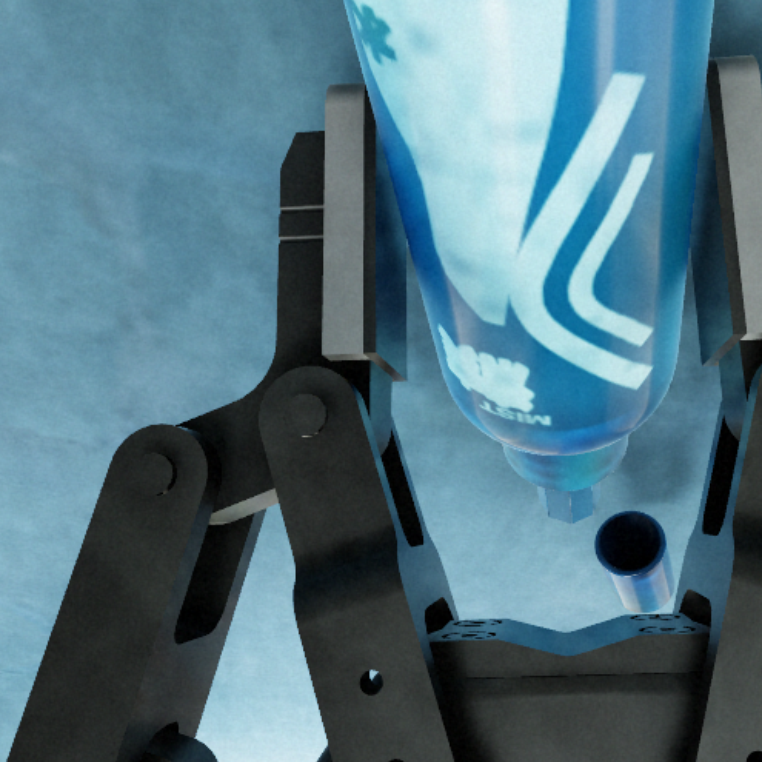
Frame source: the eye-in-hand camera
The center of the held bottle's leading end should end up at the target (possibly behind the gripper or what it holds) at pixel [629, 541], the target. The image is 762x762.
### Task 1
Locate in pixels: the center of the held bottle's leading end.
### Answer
(569, 495)

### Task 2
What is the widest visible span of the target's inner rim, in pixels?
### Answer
61 px

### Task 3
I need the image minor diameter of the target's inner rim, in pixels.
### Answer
55 px

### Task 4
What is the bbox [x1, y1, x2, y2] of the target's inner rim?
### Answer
[599, 514, 659, 570]

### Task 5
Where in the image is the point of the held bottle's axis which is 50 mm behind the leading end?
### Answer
(558, 357)

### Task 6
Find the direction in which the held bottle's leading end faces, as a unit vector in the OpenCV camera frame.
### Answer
[0.11, 0.63, 0.77]

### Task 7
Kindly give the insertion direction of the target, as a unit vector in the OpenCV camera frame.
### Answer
[0.27, 0.63, 0.73]

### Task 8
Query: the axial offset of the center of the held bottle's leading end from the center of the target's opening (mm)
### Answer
30.9 mm

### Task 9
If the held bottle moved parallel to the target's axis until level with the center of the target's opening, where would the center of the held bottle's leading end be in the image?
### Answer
(594, 556)

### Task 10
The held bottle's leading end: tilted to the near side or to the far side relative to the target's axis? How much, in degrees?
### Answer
far side, 3 degrees

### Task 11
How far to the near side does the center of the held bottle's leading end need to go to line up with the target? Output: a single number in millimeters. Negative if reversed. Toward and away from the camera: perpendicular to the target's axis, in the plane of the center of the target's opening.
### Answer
-0.7

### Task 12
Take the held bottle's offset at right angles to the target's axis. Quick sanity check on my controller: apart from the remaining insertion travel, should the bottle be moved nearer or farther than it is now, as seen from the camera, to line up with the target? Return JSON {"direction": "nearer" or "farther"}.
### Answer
{"direction": "farther"}
